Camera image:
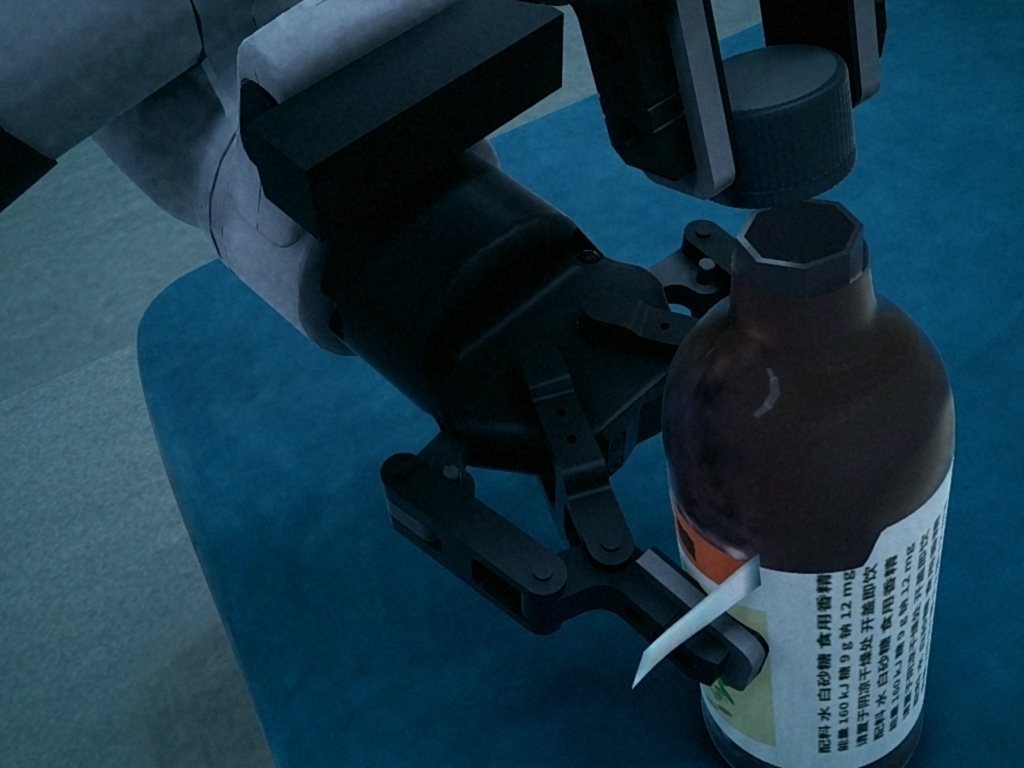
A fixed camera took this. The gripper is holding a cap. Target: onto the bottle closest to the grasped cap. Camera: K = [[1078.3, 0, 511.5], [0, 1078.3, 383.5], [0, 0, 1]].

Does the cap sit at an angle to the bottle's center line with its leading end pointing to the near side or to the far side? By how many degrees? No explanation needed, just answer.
5° to the near side

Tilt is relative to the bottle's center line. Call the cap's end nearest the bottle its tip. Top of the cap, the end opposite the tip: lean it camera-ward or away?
Camera-ward

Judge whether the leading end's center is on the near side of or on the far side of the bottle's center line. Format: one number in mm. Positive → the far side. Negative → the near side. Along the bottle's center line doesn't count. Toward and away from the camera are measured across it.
0.4

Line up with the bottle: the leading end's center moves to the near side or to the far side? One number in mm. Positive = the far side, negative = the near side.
-0.4

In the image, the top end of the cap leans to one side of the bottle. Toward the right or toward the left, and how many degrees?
Toward the left, 5°

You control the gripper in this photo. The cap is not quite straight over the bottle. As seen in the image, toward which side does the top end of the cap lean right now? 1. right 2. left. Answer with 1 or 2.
2

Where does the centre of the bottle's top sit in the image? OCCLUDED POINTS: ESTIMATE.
(798, 231)

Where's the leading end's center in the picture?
(775, 169)

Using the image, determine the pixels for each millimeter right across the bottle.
5.2

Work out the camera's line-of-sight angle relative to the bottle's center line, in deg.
54

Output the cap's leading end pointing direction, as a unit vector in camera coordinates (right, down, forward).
[0.26, 0.77, 0.58]

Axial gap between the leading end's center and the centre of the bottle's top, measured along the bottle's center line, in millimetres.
14.6 mm

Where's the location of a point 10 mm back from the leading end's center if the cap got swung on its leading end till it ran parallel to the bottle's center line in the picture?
(773, 122)

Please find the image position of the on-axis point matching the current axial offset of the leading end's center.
(797, 168)

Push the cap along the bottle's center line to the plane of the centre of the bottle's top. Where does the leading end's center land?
(777, 231)
